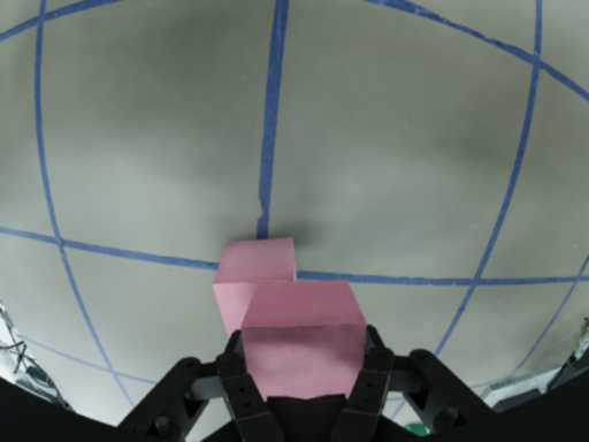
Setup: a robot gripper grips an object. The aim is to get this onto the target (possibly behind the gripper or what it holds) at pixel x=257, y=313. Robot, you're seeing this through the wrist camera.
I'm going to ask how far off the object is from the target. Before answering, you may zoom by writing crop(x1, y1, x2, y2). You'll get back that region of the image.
crop(170, 142, 470, 442)
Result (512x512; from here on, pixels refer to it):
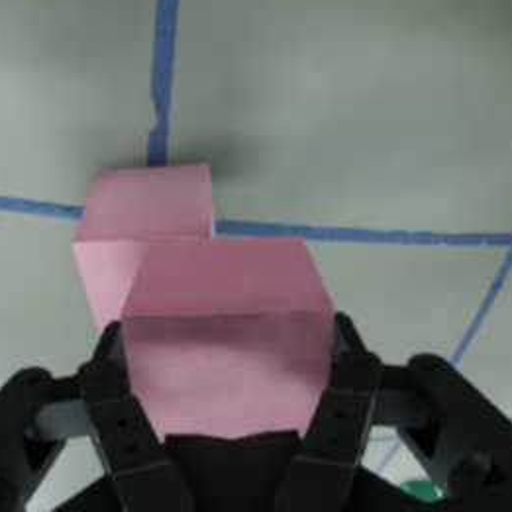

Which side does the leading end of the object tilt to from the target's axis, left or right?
right

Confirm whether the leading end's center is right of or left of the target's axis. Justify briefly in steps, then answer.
Leading end at (227, 304), target at (149, 292)
Gap along the axis ≈ 17.2 mm
Pushed straight on, it lands at (225, 276)
Its miss has a component of 75.7 px right
Scale that way ≈ 2.32 px/mm
Offset = 75.7 / 2.32 = 32.6 mm
=> right

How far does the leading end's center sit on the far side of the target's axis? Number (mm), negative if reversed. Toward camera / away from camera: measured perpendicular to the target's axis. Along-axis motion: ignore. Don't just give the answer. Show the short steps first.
Leading end at (227, 304), target at (149, 292)
Gap along the axis ≈ 17.2 mm
Pushed straight on, it lands at (225, 276)
Its miss has a component of 20.3 px towards the camera
Scale that way ≈ 1.68 px/mm
Offset = 20.3 / 1.68 = 12.1 mm
=> -12.1

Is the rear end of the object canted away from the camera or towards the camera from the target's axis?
towards

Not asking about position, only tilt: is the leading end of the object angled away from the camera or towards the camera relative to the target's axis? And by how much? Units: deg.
away, 16°

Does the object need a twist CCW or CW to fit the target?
It needs a 2° twist CCW.

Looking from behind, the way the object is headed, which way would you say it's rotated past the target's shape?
Clockwise.

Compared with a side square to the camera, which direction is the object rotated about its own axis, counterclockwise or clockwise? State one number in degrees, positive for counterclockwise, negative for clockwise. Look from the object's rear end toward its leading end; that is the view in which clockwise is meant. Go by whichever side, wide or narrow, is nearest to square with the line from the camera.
0
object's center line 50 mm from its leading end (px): (229, 379)
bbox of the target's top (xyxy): [69, 235, 220, 337]
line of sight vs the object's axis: 29°
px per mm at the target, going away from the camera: 1.6
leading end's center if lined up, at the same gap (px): (145, 320)
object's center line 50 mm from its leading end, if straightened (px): (232, 408)
